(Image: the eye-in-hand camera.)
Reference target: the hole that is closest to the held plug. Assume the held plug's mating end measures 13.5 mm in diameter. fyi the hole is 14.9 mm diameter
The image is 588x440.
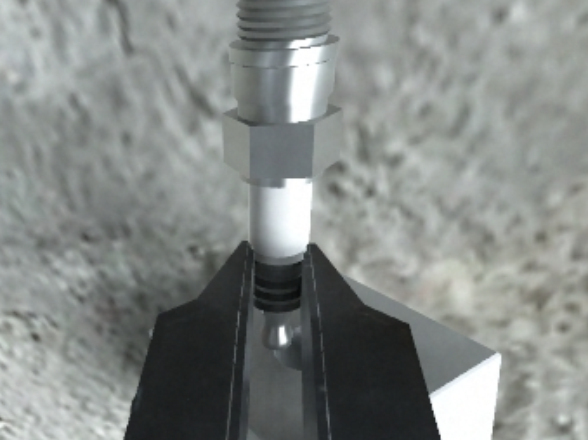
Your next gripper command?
Swing the held plug's back end 7 deg to the left and 2 deg toward the viewer, pivoting on its leading end. Shift the held plug 6.7 mm to the right and 3.0 mm away from the viewer. Then push it straight in.
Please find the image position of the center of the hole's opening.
(311, 346)
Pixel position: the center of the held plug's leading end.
(276, 341)
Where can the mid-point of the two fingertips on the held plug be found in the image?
(277, 249)
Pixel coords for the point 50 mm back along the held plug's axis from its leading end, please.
(282, 70)
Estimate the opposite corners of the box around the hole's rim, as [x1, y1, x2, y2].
[273, 324, 350, 371]
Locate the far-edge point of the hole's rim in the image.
(308, 324)
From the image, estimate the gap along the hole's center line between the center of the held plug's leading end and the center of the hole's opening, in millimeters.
4.4 mm
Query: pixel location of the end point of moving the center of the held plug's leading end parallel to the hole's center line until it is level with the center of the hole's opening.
(278, 359)
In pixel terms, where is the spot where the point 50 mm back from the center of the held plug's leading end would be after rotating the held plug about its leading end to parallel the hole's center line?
(240, 78)
